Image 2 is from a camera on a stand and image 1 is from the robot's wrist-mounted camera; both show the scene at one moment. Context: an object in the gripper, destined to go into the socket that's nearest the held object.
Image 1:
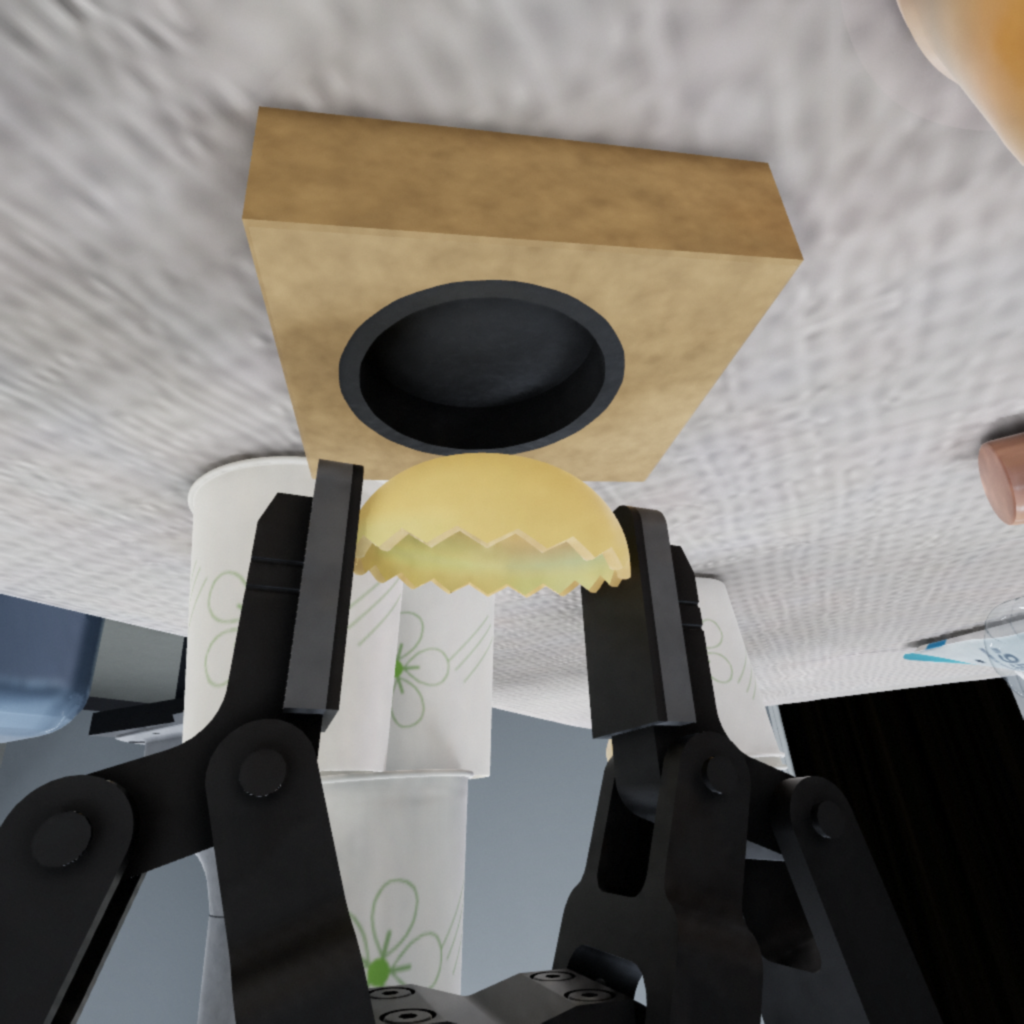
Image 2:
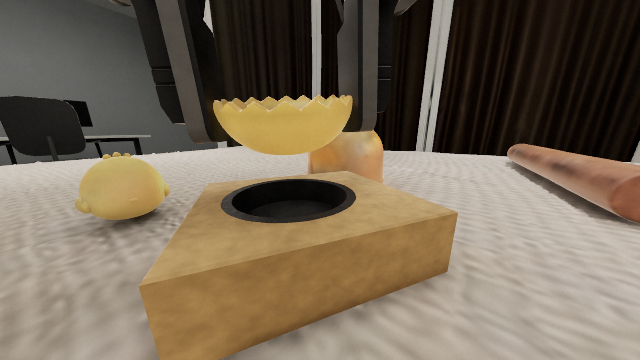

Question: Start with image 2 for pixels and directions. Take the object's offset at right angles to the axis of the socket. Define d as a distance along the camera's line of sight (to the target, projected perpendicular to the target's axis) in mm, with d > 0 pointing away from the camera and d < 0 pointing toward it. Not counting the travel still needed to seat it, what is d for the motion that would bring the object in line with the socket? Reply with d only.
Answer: -0.7
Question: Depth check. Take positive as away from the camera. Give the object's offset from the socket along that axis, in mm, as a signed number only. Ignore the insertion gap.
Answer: +0.7
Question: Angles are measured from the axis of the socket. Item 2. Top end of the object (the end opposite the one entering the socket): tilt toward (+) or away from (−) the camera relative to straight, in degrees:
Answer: 11°
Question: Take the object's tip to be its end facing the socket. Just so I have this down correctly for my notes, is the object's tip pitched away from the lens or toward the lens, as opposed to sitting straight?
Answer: Away
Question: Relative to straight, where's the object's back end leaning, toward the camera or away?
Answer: It's leaning toward the camera.
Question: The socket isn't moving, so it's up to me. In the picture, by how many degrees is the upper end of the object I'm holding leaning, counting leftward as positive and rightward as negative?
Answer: 3°
